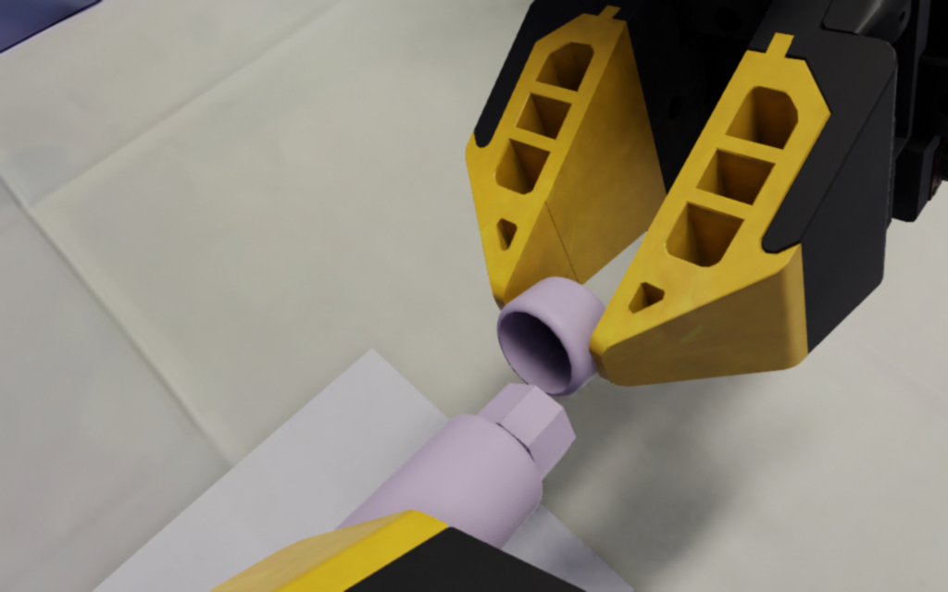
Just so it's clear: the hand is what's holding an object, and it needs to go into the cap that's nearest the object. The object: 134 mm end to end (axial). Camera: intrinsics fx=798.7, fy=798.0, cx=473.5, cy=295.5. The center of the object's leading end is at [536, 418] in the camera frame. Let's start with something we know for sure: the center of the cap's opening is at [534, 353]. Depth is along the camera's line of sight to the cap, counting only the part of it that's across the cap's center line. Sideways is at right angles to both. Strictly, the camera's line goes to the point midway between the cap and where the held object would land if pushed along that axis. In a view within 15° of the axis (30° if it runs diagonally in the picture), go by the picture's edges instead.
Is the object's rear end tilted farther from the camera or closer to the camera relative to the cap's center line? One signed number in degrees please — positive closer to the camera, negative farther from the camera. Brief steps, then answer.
Leading end at [536, 418]
20 mm back along its center line: [471, 488]
If it were straight, that would be at [461, 481]
The difference has a component of 2.8 px closer to the camera
At about 2.52 px/mm, that's 2.8 / 2.52 = 1.1 mm
Its rear end leans asin(1.1 / 20) = 3° that way, so its leading end points farther from the camera
Answer: 3
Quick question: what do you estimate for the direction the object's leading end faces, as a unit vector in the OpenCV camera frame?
[0.61, -0.51, 0.61]
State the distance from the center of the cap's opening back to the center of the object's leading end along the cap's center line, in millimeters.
7.9 mm
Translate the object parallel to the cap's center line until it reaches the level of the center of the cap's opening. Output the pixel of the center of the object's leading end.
[563, 396]
